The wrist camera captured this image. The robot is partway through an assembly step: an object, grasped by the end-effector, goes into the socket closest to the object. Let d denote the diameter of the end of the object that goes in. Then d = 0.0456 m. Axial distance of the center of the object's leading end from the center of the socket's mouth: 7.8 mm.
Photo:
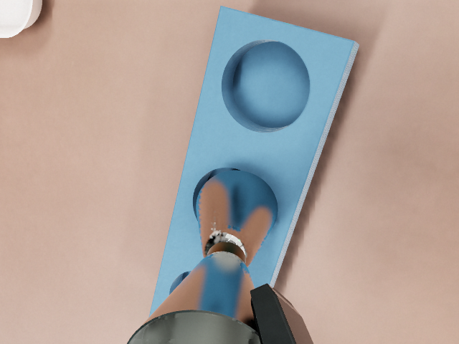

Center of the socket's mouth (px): x=229, y=207
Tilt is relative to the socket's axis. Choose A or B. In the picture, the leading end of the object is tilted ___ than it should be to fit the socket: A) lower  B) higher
B
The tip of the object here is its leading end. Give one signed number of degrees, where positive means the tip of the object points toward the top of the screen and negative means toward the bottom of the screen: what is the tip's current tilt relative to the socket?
4
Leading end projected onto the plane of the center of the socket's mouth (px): x=241, y=204
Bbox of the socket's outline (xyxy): [192, 167, 269, 245]
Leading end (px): x=236, y=208
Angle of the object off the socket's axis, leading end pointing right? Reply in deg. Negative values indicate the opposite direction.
-15
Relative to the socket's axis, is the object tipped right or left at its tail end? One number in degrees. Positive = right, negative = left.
15
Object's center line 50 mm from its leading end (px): x=227, y=255
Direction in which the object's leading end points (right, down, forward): [0.10, -0.32, 0.94]
